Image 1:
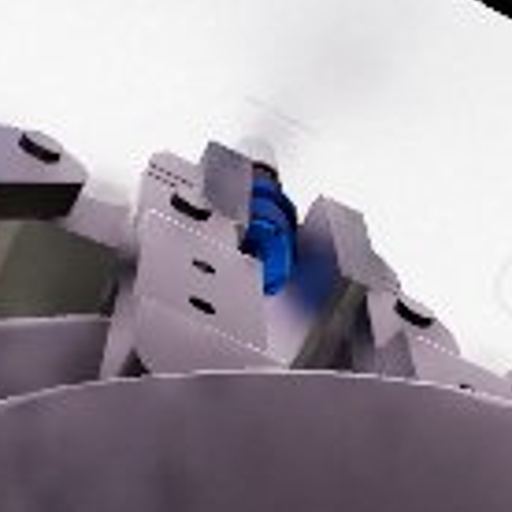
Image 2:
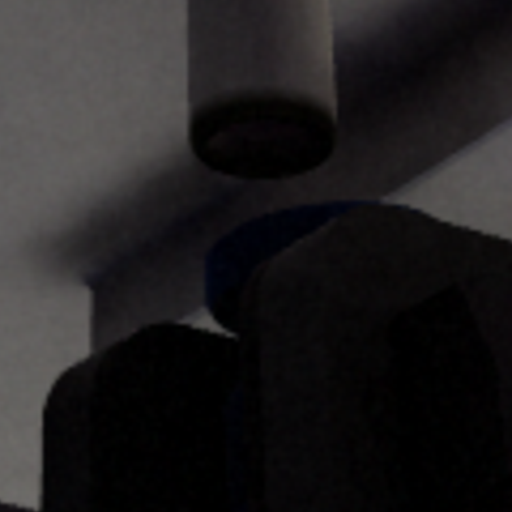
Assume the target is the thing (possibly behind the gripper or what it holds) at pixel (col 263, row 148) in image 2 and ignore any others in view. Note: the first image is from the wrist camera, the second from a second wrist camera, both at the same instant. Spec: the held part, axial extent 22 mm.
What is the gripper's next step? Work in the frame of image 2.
Tilt the held part's rear end 3 deg left and 3 deg toward the camera, pivoting on its leading end. Move the held part 3.5 mm left and 0.9 mm toward the camera. Then guide it straight on.
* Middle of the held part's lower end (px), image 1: (254,221)
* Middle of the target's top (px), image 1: (255,187)
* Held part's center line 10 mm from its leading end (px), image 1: (252,245)
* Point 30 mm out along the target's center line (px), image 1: (259,249)
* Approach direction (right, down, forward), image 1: [-0.06, -0.13, 0.99]
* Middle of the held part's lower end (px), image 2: (329,247)
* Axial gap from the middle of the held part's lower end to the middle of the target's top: 6.0 mm
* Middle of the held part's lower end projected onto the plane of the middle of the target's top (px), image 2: (325,154)
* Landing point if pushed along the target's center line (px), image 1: (253,209)

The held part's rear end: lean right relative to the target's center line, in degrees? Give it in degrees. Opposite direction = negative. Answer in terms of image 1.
-3
